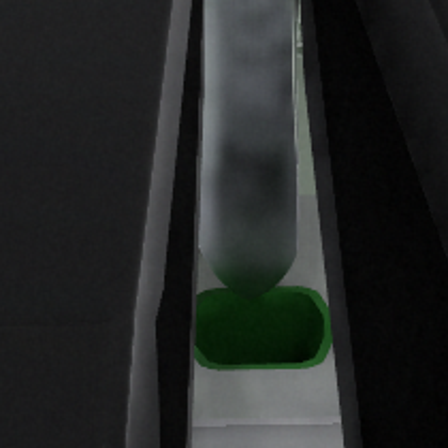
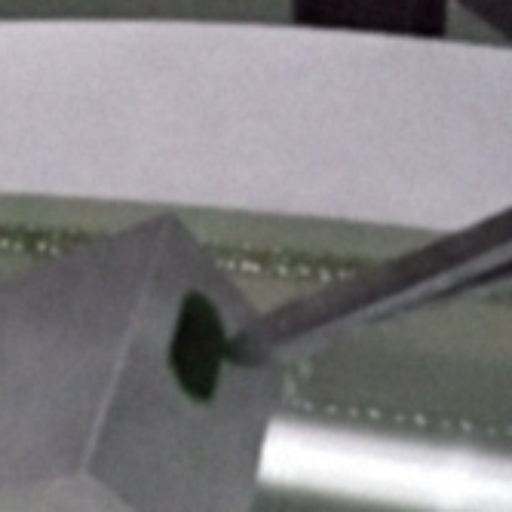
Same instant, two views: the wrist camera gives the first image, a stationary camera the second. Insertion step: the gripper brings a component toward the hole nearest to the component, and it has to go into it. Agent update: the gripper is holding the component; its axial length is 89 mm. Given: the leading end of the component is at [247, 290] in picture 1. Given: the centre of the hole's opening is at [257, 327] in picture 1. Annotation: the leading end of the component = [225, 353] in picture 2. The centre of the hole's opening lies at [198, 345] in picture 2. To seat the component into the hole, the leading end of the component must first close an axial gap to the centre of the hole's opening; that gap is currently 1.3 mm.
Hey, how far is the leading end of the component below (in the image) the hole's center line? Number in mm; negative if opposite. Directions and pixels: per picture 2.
1.5
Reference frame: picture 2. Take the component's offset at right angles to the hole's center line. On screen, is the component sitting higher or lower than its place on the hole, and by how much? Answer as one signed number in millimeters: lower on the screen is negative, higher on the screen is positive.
-1.5 mm
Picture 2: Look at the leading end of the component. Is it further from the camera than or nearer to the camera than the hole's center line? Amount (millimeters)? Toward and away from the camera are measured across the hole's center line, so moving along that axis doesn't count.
further, 2.2 mm
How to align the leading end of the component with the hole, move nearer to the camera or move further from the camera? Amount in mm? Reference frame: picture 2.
nearer, 2.2 mm
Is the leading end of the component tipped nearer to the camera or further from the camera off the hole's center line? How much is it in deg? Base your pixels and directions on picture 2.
further, 3°
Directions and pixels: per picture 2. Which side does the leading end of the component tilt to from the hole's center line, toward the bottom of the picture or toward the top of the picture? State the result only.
down
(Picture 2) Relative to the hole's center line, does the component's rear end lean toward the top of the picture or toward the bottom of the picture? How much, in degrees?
up, 4°
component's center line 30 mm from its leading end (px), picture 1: [249, 39]
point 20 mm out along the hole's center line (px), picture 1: [259, 151]
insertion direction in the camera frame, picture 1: [0.01, 0.81, 0.59]
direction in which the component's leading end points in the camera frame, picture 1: [0.01, 0.76, 0.65]
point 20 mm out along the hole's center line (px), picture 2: [387, 289]
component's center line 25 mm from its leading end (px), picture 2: [457, 266]
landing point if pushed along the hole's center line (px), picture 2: [214, 356]
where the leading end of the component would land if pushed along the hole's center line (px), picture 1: [247, 301]
